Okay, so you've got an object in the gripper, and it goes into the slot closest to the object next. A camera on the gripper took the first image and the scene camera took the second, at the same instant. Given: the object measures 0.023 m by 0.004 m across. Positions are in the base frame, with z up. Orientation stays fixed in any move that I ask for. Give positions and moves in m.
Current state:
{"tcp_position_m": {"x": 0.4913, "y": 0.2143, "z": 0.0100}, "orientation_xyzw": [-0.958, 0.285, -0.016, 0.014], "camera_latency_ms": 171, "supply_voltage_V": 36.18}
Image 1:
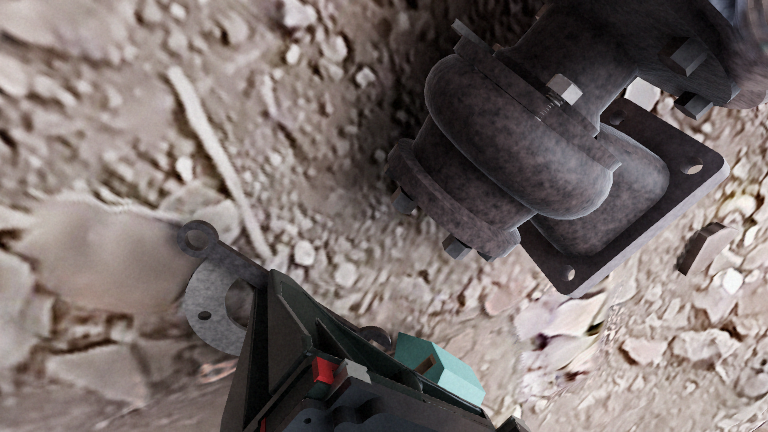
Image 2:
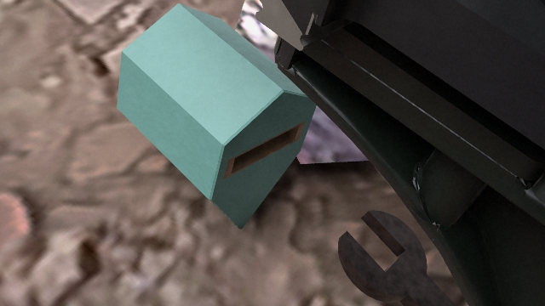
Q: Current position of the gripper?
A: {"x": 0.4913, "y": 0.2143, "z": 0.0100}
